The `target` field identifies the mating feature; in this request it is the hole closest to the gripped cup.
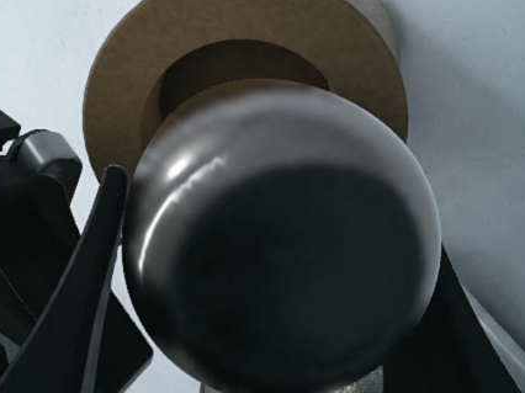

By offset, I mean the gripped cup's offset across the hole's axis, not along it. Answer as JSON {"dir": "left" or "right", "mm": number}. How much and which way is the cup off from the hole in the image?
{"dir": "right", "mm": 2.2}
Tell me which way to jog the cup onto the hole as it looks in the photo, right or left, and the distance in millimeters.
Left, 2.2 millimeters
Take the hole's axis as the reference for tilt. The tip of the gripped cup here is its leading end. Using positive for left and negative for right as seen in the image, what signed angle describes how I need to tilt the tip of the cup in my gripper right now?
-8.8°
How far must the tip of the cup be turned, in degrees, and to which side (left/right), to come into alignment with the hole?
8.8 degrees, right
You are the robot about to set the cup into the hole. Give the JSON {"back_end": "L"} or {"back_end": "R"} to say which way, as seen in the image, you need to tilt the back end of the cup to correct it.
{"back_end": "L"}
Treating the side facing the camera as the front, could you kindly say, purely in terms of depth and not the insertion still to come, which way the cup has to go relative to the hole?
Toward the front
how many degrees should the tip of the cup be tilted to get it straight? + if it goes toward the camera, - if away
+13.1°
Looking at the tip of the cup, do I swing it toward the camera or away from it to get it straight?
Toward
